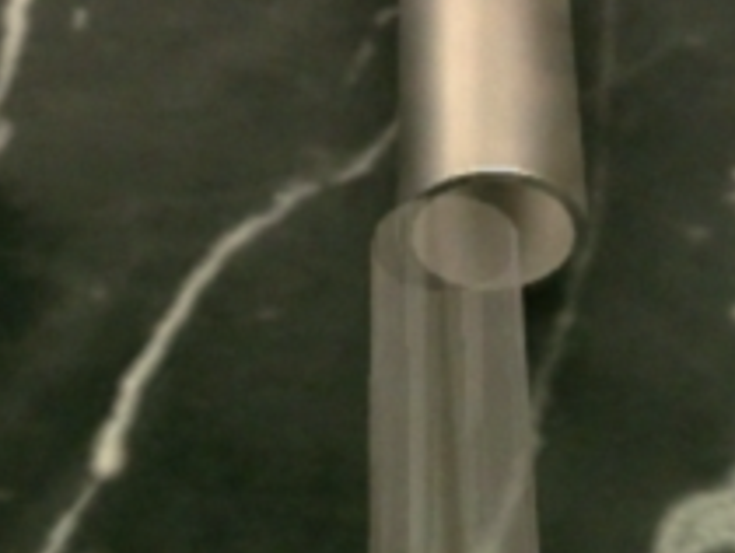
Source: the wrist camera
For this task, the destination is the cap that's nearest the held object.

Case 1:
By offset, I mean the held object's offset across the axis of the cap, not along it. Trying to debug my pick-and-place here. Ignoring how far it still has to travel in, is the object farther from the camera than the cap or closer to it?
Closer

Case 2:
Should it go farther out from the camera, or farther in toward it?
Farther out from the camera, 2.5 mm.

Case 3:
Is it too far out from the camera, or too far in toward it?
Too far in toward the camera, 2.5 mm.

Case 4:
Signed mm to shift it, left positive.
-3.5 mm
